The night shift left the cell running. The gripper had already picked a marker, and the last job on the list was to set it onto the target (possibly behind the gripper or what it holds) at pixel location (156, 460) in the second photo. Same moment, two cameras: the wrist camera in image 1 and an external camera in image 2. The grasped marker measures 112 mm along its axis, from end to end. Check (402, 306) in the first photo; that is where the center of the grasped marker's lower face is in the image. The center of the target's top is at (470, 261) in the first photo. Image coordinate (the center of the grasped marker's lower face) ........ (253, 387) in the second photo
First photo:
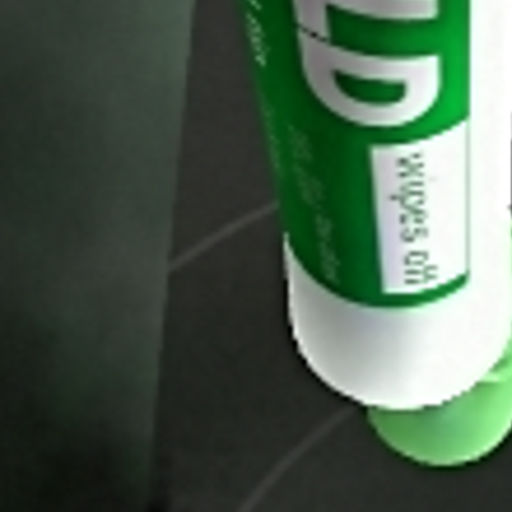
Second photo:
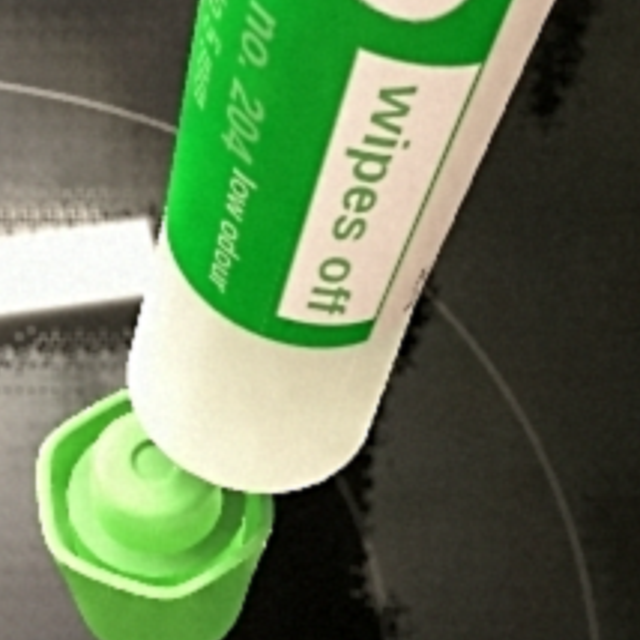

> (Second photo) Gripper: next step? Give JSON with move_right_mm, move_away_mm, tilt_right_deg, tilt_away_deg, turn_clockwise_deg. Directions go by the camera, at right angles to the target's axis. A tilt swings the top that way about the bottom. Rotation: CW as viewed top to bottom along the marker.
{"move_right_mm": -7.2, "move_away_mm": -5.3, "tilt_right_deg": -6, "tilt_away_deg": -3, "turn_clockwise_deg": 0}
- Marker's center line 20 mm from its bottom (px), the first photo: (394, 198)
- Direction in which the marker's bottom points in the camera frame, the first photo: [0.08, 0.64, 0.76]
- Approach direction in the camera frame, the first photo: [-0.02, 0.70, 0.72]
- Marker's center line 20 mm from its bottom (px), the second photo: (303, 226)
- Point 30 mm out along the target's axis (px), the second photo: (144, 227)
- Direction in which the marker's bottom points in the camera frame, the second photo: [-0.36, 0.42, 0.83]
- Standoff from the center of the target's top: 3 mm
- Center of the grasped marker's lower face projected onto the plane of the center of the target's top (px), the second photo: (252, 405)
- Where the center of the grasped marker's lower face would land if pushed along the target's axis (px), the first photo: (399, 322)

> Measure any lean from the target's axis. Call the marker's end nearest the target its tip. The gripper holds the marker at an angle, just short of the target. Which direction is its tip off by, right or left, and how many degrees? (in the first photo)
Right, 5 degrees
